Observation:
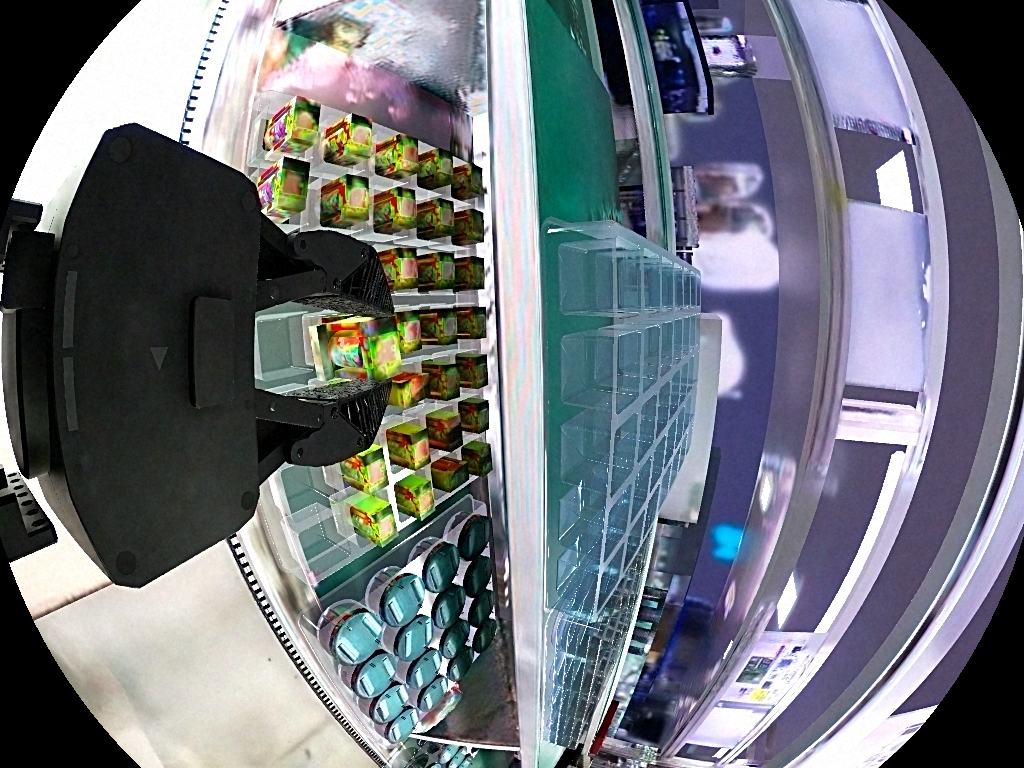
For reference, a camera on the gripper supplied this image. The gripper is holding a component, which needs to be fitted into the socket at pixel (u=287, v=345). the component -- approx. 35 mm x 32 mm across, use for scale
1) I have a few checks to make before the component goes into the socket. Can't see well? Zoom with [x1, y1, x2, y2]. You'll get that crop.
[210, 230, 440, 460]
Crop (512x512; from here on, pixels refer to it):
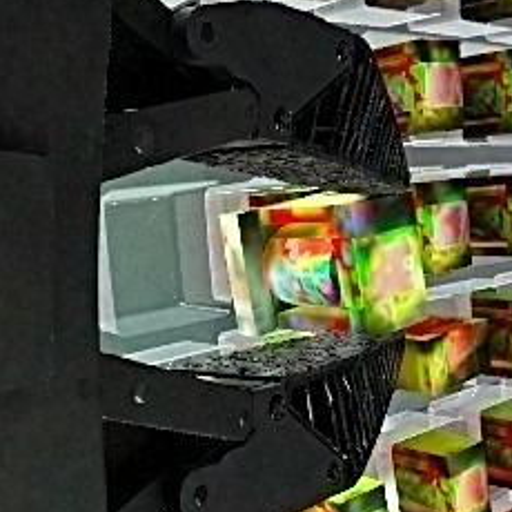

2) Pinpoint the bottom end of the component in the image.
[271, 260]

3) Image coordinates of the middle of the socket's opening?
[171, 257]

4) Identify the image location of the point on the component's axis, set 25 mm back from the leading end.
[323, 261]

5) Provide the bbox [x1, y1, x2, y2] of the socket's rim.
[102, 179, 236, 341]

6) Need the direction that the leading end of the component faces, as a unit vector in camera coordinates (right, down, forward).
[-0.88, -0.08, 0.48]

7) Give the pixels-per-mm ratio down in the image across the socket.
3.6

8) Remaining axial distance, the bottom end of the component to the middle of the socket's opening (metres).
0.0207 m

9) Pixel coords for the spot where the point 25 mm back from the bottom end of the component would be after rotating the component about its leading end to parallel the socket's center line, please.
[323, 261]

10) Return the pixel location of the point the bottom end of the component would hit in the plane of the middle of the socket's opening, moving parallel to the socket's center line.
[235, 259]

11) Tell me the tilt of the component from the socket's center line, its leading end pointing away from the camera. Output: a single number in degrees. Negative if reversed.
0

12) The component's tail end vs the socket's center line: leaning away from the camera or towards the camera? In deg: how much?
0°

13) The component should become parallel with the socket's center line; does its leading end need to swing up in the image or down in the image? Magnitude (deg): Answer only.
0°

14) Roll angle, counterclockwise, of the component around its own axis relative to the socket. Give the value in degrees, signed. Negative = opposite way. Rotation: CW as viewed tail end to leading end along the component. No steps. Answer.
5

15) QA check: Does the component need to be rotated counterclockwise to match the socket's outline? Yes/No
No

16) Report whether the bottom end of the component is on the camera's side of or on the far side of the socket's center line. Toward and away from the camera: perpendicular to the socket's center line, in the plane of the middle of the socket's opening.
Far side

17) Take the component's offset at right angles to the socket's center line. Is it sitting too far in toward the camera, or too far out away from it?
Too far out away from it
